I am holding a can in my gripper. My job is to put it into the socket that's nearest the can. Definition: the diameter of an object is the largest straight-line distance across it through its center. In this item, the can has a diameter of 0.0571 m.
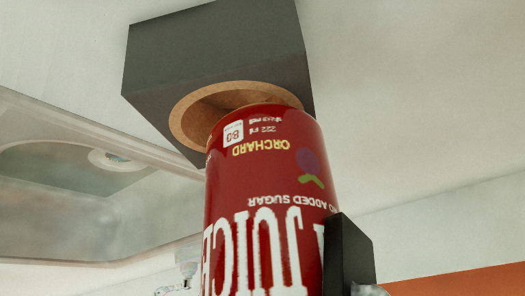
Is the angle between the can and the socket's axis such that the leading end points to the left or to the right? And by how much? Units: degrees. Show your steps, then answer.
Leading end at [264, 134]
50 mm back along its center line: [272, 229]
If it were straight, that would be at [277, 234]
The difference has a component of 5.0 px to the left
At about 2.36 px/mm, that's 5.0 / 2.36 = 2.1 mm
Its rear end leans asin(2.1 / 50) = 2° that way, so its leading end points to the right
Answer: 2 deg right
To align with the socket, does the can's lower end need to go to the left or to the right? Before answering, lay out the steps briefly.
Leading end at [264, 134], socket at [238, 124]
Gap along the axis ≈ 8.0 mm
Pushed straight in, it lands at [262, 121]
Its miss has a component of 24.9 px to the right
Scale that way ≈ 1.93 px/mm
Offset = 24.9 / 1.93 = 12.9 mm
Answer: Left
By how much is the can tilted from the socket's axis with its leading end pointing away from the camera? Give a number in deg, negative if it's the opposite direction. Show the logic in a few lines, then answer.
Leading end at [264, 134]
50 mm back along its center line: [272, 229]
If it were straight, that would be at [277, 234]
The difference has a component of 3.8 px nearer to the camera
At about 0.58 px/mm, that's 3.8 / 0.58 = 6.6 mm
Its rear end leans asin(6.6 / 50) = 8° that way, so its leading end points further from the camera
Answer: +8
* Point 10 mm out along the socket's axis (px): [239, 141]
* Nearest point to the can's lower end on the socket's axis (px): [239, 138]
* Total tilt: 8 deg
